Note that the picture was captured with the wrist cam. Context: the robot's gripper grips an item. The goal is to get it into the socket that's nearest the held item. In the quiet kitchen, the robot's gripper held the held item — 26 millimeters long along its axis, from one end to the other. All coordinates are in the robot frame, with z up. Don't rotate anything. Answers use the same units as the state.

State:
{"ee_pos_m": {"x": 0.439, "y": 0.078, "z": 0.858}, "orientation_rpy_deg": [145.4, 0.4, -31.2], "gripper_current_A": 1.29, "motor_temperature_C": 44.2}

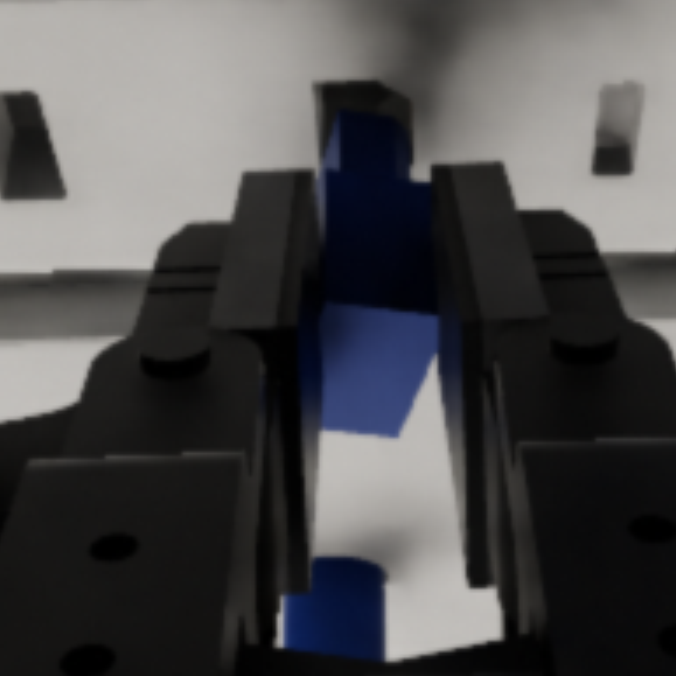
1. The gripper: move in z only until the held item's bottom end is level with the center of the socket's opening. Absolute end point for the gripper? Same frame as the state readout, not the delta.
{"x": 0.439, "y": 0.078, "z": 0.857}
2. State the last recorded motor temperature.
44.2 C
